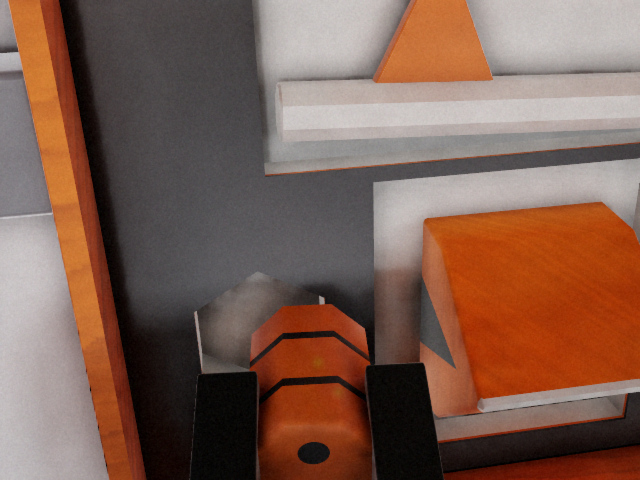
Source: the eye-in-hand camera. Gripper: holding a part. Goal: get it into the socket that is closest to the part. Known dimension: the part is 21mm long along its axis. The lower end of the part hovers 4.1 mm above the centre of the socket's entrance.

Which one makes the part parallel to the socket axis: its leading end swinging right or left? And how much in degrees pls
Left, 7.6 degrees
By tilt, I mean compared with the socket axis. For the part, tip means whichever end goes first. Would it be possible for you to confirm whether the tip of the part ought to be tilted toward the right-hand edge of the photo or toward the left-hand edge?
It ought to be tilted toward the left-hand edge.
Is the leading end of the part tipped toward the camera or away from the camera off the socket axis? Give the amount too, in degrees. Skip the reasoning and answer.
Toward, 7.1 degrees
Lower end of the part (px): (309, 346)
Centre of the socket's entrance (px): (263, 337)
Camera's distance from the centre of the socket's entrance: 9.8 cm
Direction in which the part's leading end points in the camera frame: [-0.04, -0.53, 0.85]
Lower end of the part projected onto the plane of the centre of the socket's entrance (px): (305, 330)
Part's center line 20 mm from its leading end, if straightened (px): (334, 444)
